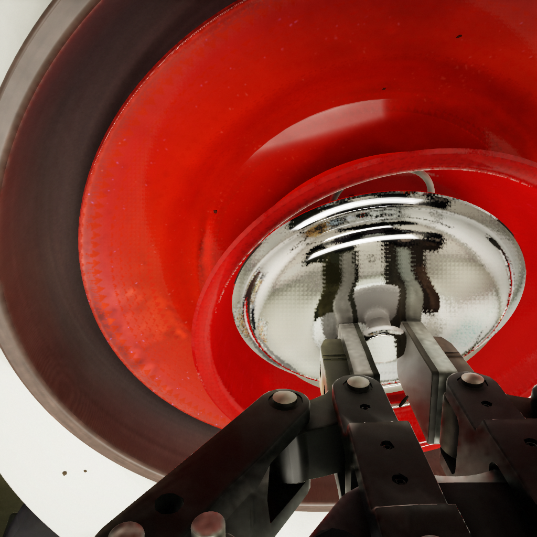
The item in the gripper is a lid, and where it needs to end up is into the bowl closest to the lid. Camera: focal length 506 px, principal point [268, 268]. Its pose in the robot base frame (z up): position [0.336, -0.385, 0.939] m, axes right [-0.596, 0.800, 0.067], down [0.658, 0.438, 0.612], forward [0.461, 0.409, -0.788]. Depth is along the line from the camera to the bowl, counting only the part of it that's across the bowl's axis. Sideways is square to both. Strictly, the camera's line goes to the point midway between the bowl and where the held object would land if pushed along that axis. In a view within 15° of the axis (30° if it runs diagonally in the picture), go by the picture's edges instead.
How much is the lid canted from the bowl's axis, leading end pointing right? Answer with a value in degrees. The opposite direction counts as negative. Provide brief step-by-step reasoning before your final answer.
Leading end at [374, 304]
10 mm back along its center line: [378, 328]
If it were straight, that would be at [381, 325]
The difference has a component of 3.4 px left
At about 3.11 px/mm, that's 3.4 / 3.11 = 1.1 mm
Its tail end leans asin(1.1 / 10) = 6° that way, so its leading end points right
Answer: 6

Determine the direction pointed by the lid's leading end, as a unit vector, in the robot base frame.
[-0.15, -0.03, -0.99]

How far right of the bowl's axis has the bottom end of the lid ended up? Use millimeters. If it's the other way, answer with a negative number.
-4.3

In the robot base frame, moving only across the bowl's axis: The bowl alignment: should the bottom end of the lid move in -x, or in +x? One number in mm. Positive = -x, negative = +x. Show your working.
Move right ≈ 4.3 mm, along [-0.85, 0.52, 0.00]
Move away from the camera ≈ 33.3 mm, along [0.52, 0.85, 0.00]
x: 4.3 × -0.85 + 33.3 × 0.52 = 13.7 mm
Answer: -13.7

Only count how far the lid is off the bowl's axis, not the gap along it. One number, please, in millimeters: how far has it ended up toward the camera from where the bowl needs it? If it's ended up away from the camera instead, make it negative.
+33.3 mm

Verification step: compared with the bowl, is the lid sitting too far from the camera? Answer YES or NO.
NO

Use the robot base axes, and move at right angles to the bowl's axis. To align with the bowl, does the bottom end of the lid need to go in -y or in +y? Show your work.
Move right ≈ 4.3 mm, along [-0.85, 0.52, 0.00]
Move away from the camera ≈ 33.3 mm, along [0.52, 0.85, 0.00]
y: 4.3 × 0.52 + 33.3 × 0.85 = 30.5 mm
Answer: +y

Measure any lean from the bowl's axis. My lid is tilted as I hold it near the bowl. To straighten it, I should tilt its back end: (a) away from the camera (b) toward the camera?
b
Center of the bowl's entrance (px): [400, 343]
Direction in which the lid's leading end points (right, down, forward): [-0.01, -0.72, 0.70]
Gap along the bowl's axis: 8.8 mm
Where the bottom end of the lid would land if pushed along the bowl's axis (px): [368, 288]
